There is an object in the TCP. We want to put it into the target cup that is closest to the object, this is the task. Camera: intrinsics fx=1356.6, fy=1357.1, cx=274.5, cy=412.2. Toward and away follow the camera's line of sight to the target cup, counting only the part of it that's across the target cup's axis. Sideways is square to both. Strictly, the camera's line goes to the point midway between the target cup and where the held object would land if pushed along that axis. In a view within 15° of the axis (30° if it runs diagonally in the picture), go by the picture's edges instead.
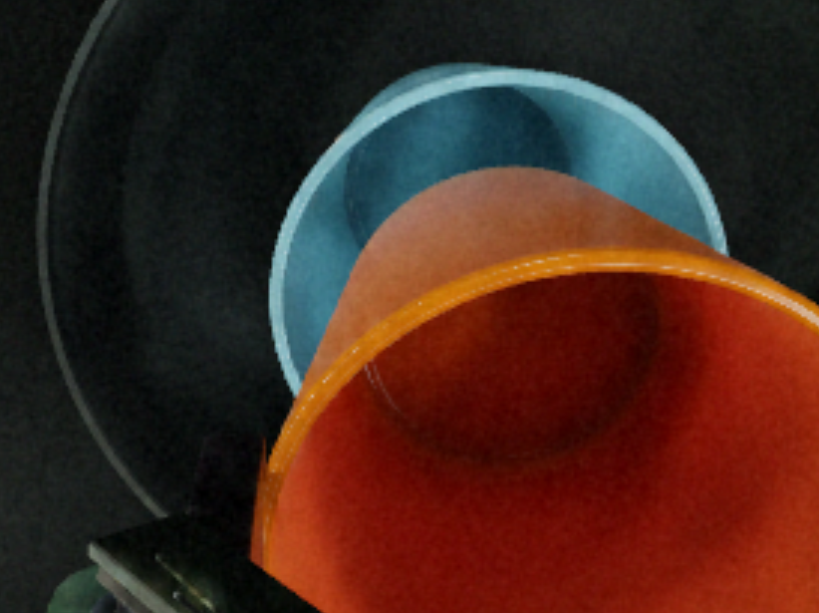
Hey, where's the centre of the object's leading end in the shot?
(502, 321)

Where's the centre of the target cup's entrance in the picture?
(497, 303)

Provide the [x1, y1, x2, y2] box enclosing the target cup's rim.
[284, 86, 715, 494]

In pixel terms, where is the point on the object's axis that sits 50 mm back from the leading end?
(545, 448)

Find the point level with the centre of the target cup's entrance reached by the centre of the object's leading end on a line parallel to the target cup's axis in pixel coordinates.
(501, 319)

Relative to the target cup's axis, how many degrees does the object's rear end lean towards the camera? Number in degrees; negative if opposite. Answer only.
-1

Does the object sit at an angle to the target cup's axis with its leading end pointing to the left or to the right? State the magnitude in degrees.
0°

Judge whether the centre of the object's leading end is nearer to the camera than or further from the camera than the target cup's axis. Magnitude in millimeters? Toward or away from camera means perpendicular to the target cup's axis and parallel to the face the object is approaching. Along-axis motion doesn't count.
Further, 2.9 mm

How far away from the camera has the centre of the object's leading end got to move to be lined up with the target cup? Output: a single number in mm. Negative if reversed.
-2.9
